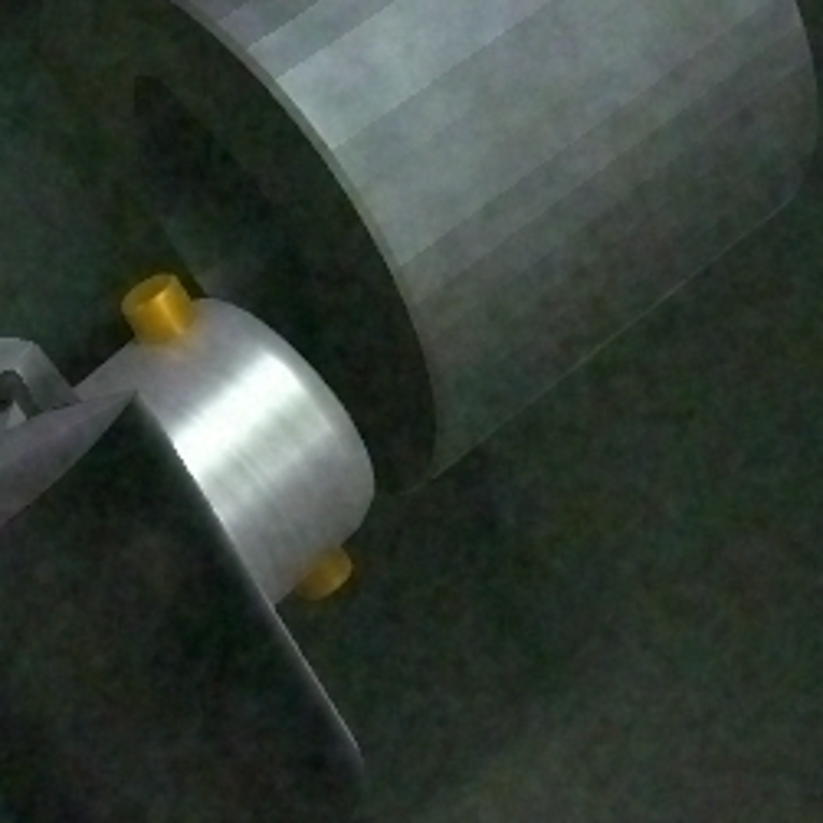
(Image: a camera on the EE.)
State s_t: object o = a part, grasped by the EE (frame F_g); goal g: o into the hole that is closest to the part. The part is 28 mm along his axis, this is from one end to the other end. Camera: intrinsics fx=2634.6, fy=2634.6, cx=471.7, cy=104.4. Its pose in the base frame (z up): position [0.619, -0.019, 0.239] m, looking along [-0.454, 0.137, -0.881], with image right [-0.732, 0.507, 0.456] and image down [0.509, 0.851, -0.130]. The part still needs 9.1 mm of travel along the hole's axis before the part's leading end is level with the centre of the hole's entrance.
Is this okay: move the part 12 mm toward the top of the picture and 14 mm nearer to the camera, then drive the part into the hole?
No. That move goes the wrong way. Swing the part's back end 5° toward the top of the picture, pivoting on its leading end. Move the part 12 mm toward the top of the picture and 14 mm further from the camera. Then slide it straight in.

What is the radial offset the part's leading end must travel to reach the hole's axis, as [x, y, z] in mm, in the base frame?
[0.0, -9.0, -16.0]

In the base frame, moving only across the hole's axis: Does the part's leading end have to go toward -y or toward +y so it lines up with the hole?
-y

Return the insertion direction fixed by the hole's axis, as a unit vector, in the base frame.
[-1.00, 0.00, 0.00]

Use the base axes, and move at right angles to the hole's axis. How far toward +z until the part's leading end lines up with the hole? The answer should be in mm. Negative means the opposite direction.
-16

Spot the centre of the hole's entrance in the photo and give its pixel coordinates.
(227, 238)

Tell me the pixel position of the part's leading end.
(281, 402)

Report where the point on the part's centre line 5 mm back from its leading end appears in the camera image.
(228, 449)

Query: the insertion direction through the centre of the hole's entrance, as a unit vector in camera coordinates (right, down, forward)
[0.73, -0.51, 0.45]

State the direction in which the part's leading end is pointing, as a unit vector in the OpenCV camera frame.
[0.68, -0.57, 0.46]

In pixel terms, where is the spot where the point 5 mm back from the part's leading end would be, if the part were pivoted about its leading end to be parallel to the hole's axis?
(224, 444)

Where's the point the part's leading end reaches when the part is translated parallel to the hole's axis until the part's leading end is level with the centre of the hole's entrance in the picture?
(381, 329)

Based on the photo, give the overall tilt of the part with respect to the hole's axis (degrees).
5°
